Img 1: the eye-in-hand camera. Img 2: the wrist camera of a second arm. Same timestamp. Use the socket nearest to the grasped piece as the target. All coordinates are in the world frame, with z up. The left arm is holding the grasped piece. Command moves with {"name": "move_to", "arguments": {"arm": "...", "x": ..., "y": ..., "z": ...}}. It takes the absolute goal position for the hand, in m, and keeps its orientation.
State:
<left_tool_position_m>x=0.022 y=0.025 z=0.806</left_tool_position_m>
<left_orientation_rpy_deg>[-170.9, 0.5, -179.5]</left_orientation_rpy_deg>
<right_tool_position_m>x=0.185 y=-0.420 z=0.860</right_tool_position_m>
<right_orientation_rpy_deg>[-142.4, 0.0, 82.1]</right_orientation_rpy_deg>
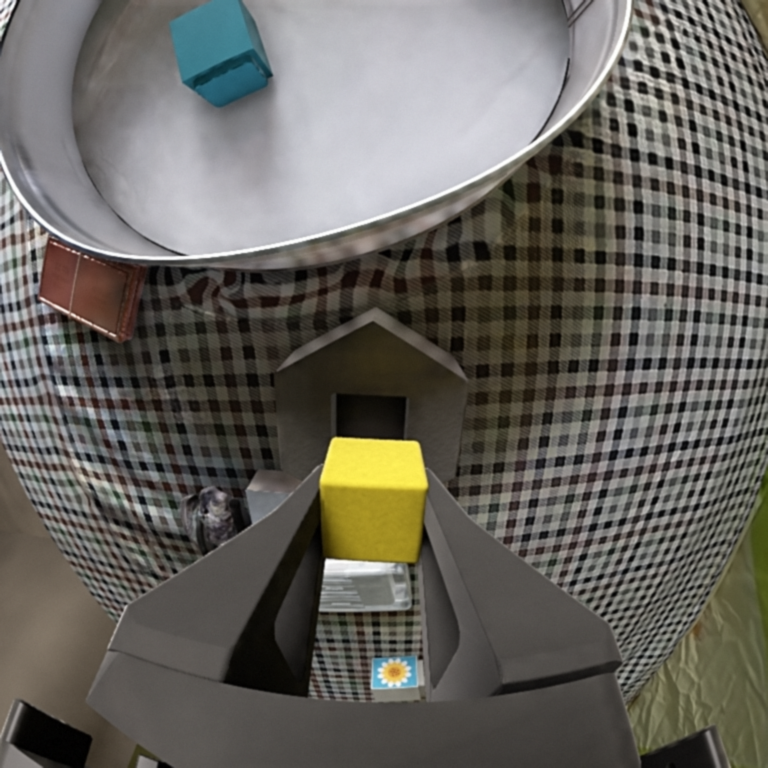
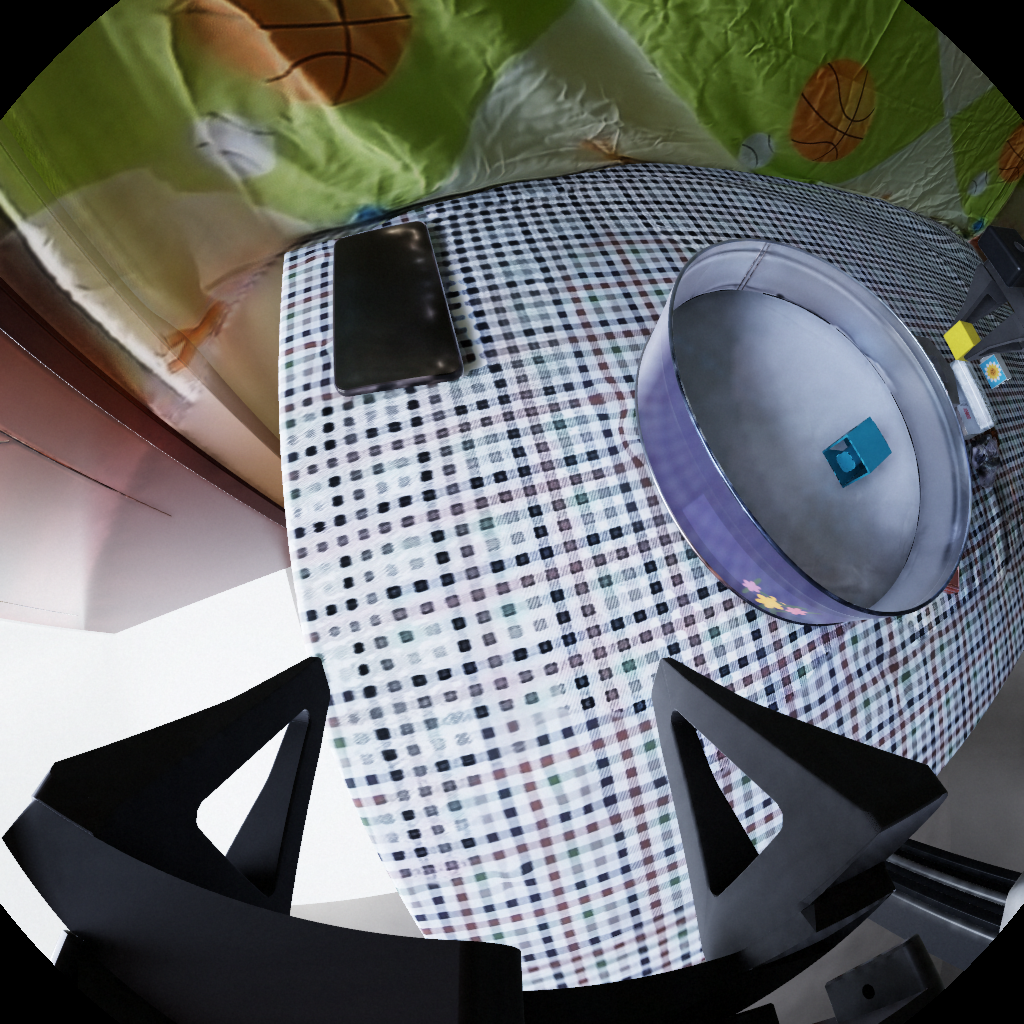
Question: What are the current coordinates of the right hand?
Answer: x=0.185 y=-0.420 z=0.860
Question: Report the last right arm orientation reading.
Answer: [-142.4, 0.0, 82.1]
